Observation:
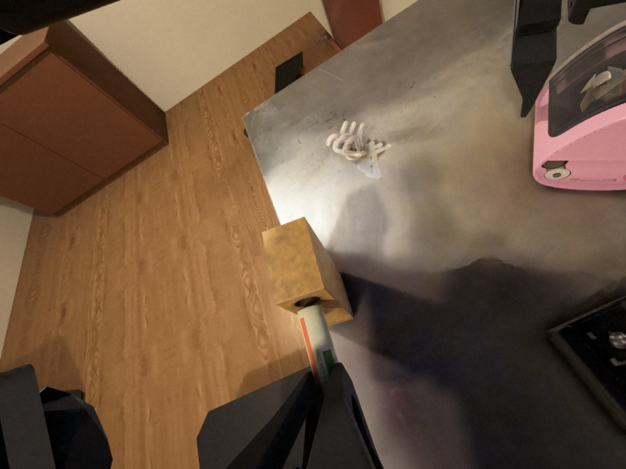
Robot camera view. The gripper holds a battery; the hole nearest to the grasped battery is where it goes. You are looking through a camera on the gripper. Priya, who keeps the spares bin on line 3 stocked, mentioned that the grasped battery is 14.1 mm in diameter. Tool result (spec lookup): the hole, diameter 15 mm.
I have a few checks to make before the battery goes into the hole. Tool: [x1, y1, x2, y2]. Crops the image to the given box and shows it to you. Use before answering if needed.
[250, 260, 360, 370]
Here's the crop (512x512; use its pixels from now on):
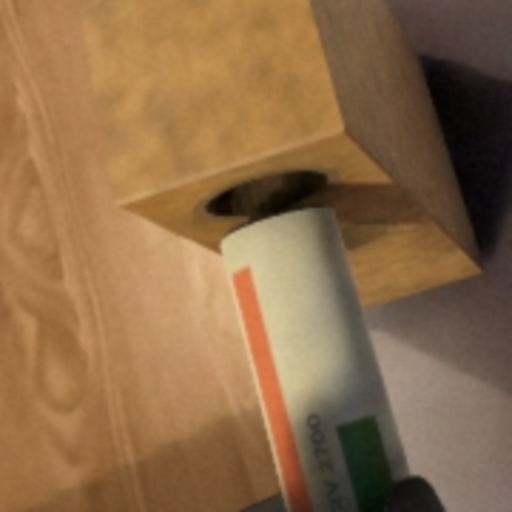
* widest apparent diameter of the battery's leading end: 118 px
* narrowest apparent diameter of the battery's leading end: 23 px
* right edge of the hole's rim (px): (328, 178)
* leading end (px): (275, 221)
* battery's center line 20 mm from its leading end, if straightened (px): (316, 394)
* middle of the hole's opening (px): (267, 194)
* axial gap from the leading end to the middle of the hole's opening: 2.5 mm
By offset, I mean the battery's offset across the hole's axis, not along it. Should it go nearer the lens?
Yes
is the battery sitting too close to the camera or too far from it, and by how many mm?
too far from the camera, 3.7 mm
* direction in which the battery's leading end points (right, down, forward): [-0.27, -0.86, 0.43]
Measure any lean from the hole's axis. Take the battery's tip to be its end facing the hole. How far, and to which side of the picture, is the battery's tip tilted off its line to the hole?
2° to the left
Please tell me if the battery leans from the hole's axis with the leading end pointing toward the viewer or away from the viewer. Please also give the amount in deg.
3° toward
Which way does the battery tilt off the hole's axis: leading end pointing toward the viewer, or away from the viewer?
toward
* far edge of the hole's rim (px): (271, 210)
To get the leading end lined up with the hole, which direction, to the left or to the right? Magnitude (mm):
0.2 mm left
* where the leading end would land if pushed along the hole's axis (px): (271, 201)
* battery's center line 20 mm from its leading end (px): (322, 393)
